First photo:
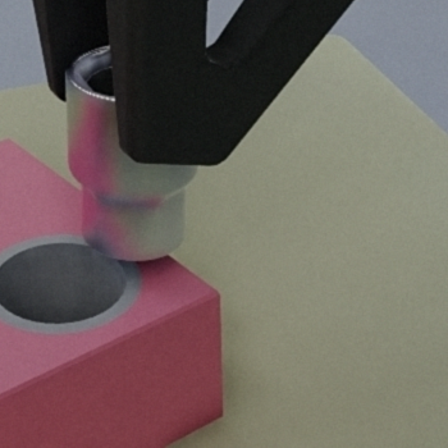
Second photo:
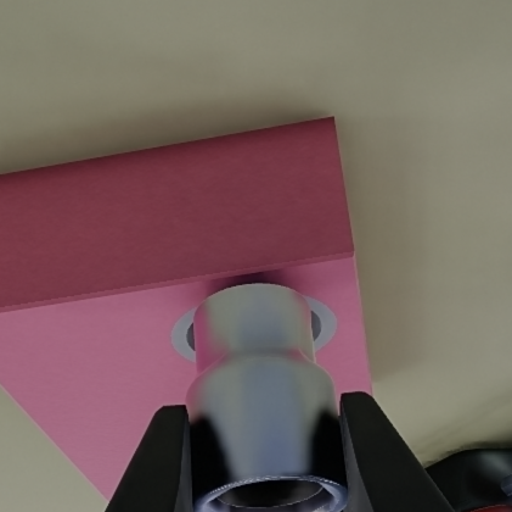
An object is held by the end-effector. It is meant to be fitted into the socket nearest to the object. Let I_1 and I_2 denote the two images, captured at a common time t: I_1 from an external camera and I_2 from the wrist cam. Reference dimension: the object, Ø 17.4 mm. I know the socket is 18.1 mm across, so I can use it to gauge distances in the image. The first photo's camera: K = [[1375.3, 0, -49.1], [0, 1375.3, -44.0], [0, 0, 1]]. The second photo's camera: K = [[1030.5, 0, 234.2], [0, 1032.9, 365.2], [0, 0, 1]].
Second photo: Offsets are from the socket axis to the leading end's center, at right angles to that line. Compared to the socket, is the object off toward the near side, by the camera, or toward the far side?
Toward the near side, 11.9 mm.
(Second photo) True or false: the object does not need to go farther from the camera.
False
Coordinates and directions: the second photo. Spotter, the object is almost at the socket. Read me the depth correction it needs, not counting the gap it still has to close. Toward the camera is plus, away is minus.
-11.9 mm
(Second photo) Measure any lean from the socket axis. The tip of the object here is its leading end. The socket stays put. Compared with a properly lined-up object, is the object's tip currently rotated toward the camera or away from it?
The tip is rotated 2.3° away from the camera.
